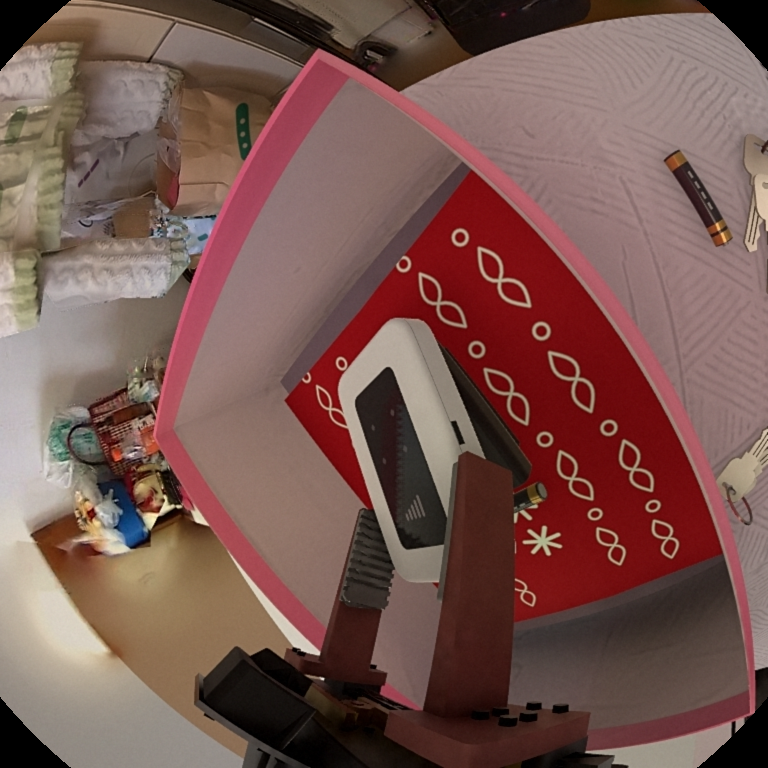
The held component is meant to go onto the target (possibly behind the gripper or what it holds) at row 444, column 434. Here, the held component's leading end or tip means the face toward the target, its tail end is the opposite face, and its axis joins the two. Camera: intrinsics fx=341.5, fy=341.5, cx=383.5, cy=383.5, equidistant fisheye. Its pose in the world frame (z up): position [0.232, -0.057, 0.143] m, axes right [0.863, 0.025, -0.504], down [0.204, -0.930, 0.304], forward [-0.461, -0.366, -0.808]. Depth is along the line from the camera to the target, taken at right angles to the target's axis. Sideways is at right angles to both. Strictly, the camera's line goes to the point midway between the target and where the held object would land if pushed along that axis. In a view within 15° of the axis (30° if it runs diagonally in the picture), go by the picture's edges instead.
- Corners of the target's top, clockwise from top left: (352, 405), (420, 345), (525, 484), (443, 521)
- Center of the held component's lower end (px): (425, 455)
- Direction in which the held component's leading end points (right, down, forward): [0.81, -0.07, 0.58]
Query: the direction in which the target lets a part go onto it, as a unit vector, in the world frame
[0.00, 0.00, -1.00]
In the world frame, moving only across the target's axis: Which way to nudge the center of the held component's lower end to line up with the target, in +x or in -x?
-x
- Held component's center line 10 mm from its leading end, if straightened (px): (414, 468)
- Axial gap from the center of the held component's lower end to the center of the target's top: 25.7 mm
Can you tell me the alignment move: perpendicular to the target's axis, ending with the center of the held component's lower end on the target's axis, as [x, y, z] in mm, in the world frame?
[-6.2, -10.2, 0.0]
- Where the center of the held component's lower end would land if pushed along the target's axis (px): (448, 428)
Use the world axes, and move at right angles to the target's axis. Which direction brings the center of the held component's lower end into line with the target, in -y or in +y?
-y
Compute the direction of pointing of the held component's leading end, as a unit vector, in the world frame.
[0.42, -0.13, -0.90]
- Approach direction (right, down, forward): [0.50, -0.30, 0.81]
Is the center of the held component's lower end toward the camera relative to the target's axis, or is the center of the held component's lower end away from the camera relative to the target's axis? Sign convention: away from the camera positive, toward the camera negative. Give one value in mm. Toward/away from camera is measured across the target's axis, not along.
-11.9
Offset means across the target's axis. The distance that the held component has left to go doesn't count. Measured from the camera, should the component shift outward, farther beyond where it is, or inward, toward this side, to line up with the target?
Outward
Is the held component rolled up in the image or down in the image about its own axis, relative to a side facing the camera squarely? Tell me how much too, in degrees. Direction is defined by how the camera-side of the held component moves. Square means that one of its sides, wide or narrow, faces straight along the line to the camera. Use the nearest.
Up, 8°
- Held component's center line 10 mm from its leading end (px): (406, 460)
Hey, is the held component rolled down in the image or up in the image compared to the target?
Down
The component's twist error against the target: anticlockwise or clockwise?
The twist error is clockwise.
